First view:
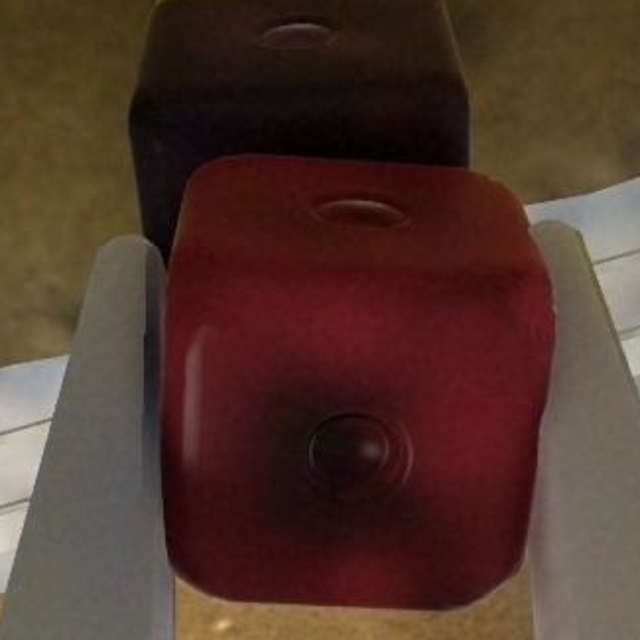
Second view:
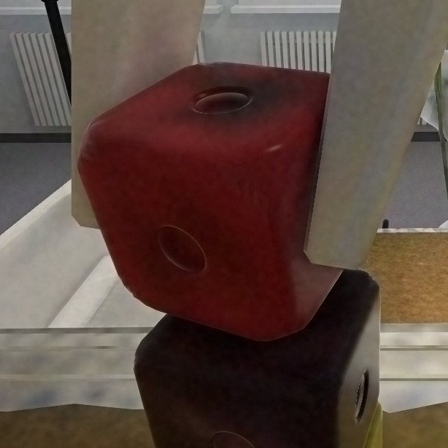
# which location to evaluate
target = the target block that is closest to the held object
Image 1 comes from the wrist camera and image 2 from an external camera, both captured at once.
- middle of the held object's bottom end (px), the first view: [342, 301]
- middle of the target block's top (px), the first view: [306, 251]
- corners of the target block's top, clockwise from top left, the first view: [128, 113], [461, 95], [465, 373], [166, 390]
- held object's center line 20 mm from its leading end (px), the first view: [348, 388]
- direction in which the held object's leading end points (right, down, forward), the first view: [-0.04, -0.39, 0.92]
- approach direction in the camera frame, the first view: [-0.04, -0.51, 0.86]
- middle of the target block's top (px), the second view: [266, 304]
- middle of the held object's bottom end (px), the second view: [255, 269]
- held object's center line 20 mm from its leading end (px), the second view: [236, 175]
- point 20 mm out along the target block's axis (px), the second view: [256, 204]
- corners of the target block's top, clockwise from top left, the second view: [224, 244], [379, 267], [327, 390], [128, 348]
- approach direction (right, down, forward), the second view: [0.01, 0.87, 0.49]
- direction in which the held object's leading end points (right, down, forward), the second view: [0.05, 0.81, 0.59]
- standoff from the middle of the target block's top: 4 mm
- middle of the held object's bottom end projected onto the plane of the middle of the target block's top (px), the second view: [257, 288]
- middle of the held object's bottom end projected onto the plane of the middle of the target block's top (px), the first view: [341, 281]
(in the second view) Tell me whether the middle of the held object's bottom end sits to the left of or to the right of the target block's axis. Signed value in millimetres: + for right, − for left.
-1
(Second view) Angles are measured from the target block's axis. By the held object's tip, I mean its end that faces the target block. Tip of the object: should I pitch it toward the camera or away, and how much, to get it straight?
Toward, 6°
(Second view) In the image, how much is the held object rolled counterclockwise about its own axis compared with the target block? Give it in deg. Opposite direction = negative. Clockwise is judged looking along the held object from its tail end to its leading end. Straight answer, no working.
-8
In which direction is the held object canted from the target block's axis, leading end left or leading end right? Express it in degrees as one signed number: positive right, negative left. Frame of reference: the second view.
4
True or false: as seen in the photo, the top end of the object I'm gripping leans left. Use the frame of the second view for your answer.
True
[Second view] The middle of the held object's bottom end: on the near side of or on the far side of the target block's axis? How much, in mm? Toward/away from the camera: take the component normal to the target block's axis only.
5 mm to the far side
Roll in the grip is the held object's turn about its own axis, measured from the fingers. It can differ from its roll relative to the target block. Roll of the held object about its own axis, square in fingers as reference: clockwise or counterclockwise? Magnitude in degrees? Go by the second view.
6° clockwise
